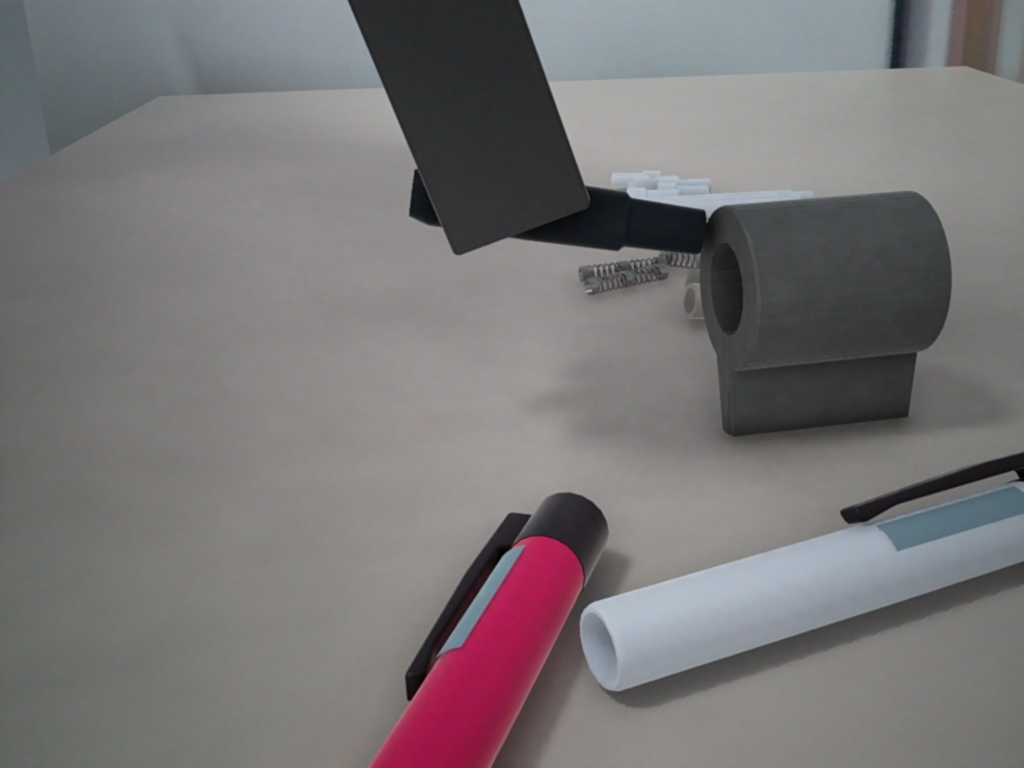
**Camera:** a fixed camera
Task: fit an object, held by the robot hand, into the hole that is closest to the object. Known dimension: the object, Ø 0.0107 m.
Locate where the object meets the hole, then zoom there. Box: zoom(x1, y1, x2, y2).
zoom(460, 100, 840, 480)
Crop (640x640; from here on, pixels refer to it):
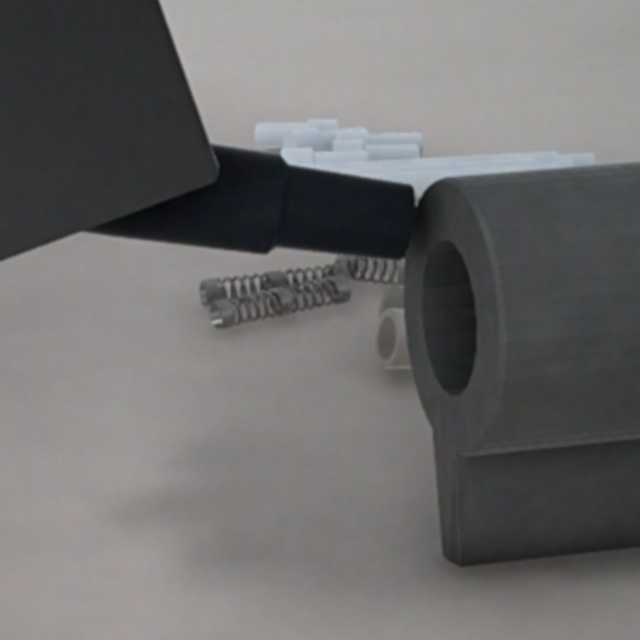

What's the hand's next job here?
Tilt the object's back end 12° toward the bottom of the picture and 3° nearer to the camera, pivoting on its leading end. Move the object 10.1 mm toward the bottom of the picture and 5.1 mm nearer to the camera. Then slide it straight in.

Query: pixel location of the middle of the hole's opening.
(448, 317)

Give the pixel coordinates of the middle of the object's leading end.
(404, 222)

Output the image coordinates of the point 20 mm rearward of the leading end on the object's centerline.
(215, 196)

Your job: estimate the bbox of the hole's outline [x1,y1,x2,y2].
[421, 239, 476, 395]

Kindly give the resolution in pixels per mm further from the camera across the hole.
3.4

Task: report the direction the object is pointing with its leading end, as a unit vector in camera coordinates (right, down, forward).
[0.99, 0.12, 0.11]

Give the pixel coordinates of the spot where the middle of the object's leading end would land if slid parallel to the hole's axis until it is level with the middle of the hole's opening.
(424, 221)

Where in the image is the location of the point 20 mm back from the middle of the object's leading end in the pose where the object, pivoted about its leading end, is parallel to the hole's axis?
(216, 238)
